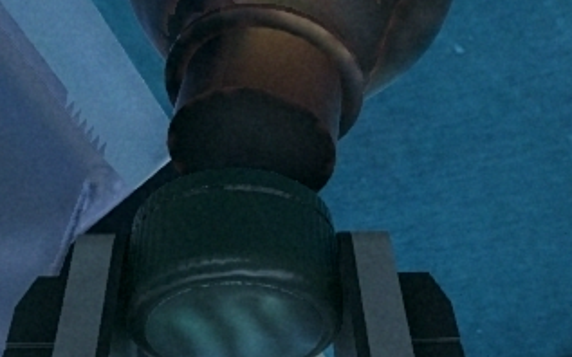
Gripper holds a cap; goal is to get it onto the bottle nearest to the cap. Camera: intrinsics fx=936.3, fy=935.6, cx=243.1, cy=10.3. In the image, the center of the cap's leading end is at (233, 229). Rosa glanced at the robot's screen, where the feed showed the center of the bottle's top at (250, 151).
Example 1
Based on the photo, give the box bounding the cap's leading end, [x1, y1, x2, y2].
[132, 166, 333, 284]
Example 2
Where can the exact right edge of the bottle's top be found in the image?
(335, 168)
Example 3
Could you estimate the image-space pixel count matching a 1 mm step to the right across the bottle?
6.8
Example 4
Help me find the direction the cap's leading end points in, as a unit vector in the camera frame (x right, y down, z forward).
[-0.01, -0.67, 0.74]
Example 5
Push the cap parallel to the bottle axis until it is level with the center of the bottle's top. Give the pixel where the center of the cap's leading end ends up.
(243, 176)
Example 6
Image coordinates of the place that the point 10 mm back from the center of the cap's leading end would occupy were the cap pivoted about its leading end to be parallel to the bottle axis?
(222, 287)
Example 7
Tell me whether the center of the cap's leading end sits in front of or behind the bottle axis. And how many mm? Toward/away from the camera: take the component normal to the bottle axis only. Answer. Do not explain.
5.6 mm behind
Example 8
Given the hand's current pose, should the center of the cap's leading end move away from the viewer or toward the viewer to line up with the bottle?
Toward
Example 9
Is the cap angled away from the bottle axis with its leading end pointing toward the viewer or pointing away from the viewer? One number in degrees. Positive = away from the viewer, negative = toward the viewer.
-4.5
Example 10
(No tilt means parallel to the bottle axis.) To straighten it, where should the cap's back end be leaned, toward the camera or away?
It should be leaned toward the camera.
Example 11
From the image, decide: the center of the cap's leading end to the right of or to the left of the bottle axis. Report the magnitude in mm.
0.2 mm left
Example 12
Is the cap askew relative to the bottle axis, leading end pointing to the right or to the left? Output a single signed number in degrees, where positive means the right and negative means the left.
-9.7
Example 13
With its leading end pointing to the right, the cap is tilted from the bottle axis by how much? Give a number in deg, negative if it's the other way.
-9.7
